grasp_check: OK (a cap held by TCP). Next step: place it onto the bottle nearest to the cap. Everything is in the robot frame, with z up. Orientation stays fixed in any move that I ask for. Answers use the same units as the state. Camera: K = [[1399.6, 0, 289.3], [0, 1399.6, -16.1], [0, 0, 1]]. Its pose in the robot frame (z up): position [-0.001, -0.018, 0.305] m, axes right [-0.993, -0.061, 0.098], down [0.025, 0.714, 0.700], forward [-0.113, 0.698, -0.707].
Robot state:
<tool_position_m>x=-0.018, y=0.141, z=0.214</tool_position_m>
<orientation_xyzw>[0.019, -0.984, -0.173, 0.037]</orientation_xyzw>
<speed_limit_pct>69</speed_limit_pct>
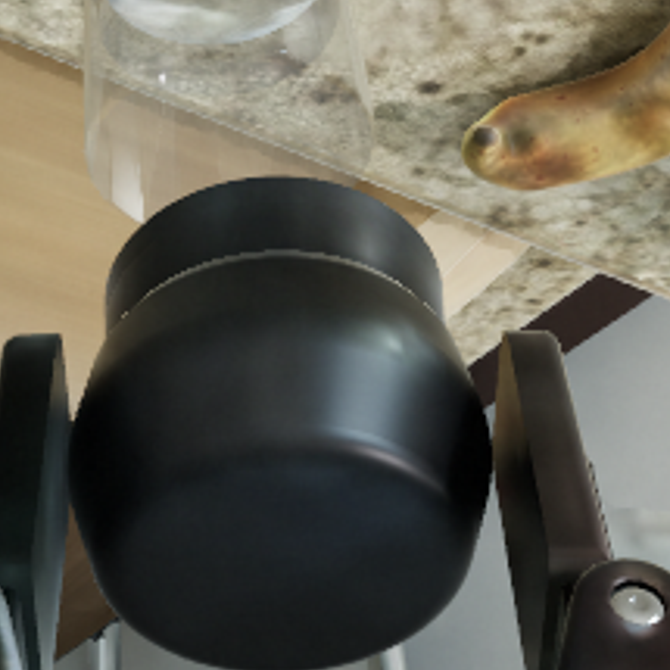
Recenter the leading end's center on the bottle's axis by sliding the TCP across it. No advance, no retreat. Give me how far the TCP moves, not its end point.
x=0.005, y=-0.004, z=0.000
